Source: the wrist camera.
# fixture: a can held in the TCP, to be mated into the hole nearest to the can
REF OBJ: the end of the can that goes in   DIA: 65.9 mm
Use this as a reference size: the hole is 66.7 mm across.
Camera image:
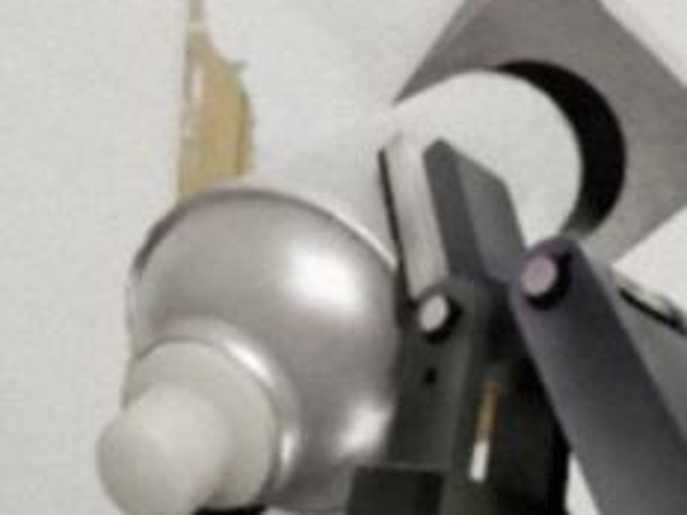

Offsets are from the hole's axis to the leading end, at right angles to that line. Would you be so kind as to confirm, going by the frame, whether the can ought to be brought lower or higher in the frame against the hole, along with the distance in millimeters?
Higher, 3.1 mm
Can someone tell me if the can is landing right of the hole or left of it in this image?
It's landing left of it.
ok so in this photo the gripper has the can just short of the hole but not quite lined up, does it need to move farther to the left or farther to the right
farther to the right
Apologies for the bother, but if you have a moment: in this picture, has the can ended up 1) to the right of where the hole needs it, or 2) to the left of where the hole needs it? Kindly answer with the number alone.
2
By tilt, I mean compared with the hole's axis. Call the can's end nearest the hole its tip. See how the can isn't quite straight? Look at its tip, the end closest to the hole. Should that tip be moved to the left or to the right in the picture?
Right
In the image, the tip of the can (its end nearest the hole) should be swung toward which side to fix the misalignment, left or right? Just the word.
right
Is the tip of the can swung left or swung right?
It's swung left.
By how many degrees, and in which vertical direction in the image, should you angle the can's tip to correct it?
2° down
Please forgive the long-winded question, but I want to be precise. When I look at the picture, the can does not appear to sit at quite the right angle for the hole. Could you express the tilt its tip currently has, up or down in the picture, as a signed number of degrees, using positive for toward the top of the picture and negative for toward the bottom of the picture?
+2°
